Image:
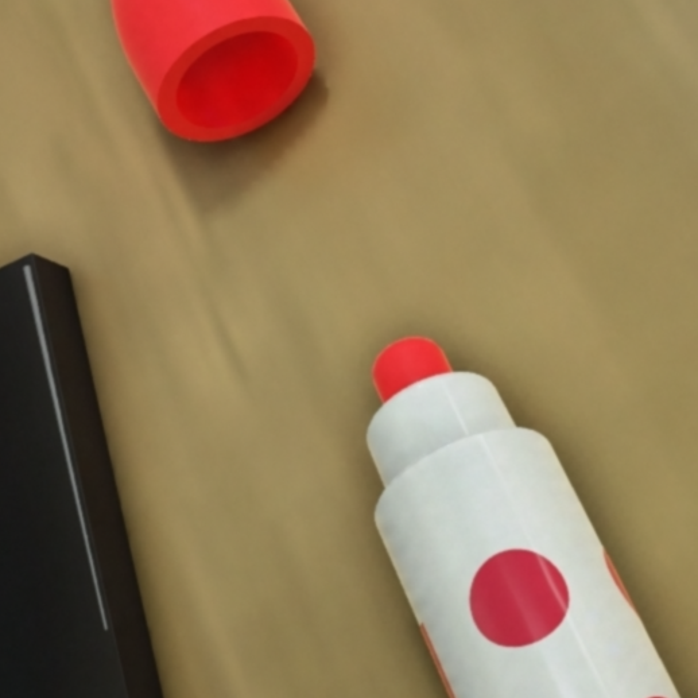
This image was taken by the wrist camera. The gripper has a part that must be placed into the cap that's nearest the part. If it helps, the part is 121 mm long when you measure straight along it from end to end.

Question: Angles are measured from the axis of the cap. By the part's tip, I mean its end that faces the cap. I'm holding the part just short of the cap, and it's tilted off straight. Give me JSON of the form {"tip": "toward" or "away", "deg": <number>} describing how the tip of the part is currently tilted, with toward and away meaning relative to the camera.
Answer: {"tip": "away", "deg": 7}

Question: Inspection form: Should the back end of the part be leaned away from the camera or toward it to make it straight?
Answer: The back end should be leaned 7° away from the camera.

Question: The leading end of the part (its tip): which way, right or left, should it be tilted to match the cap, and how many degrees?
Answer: Left, 5°
